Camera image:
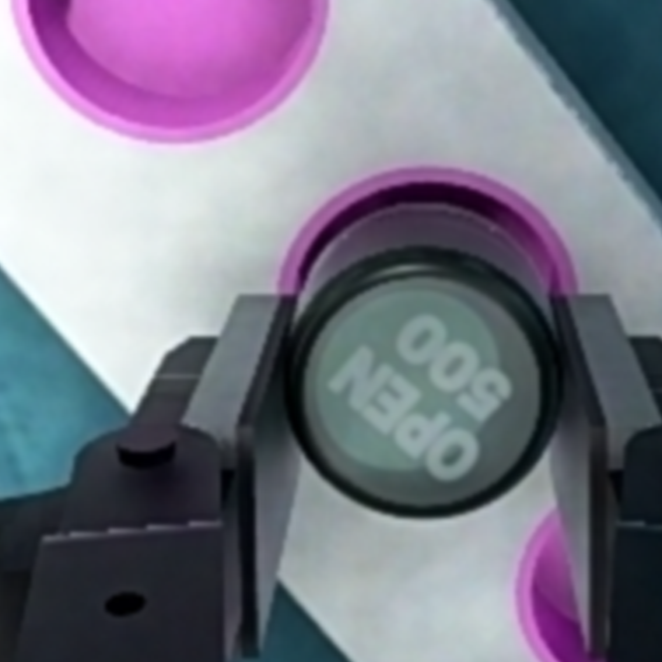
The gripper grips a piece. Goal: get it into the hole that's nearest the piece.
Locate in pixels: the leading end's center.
(424, 325)
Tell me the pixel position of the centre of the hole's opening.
(427, 308)
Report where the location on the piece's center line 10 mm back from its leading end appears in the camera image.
(424, 358)
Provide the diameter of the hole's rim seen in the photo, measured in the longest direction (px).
271
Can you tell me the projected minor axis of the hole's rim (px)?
247
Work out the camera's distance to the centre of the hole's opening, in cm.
16.6 cm
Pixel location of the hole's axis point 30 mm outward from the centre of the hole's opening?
(434, 454)
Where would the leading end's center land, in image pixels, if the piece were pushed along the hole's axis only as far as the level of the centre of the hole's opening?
(424, 309)
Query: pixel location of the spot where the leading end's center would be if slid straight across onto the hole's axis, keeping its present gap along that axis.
(428, 323)
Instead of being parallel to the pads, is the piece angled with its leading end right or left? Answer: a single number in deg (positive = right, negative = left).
0
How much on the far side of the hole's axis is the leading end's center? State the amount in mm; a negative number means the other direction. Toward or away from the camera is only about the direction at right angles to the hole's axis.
0
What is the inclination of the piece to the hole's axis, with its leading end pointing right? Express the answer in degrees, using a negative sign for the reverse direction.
1
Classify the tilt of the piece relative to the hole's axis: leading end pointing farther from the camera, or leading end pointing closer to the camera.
Farther
